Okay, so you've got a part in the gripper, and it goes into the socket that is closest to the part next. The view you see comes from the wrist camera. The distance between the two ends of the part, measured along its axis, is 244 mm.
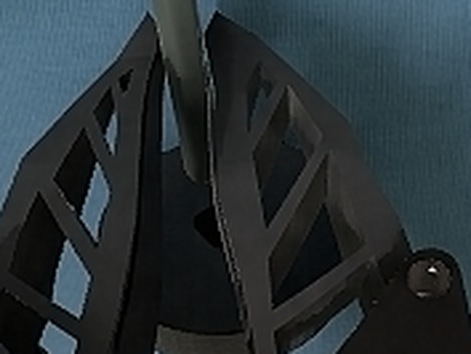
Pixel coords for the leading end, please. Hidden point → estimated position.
(204, 173)
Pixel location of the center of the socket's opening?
(223, 222)
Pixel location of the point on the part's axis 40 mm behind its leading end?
(176, 18)
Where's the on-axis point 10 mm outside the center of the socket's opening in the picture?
(219, 195)
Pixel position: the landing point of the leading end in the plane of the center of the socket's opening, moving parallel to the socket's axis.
(211, 211)
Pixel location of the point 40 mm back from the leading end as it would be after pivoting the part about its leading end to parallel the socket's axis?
(179, 24)
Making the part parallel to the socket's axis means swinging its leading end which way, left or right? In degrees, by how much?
left, 1°
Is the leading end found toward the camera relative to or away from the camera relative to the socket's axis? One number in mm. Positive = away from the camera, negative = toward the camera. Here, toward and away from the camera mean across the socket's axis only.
3.8
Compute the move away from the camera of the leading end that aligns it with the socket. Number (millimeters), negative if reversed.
-3.8
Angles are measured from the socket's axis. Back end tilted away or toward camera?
away
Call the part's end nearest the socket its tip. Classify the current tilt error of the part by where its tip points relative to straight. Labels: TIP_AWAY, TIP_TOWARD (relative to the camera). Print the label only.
TIP_TOWARD
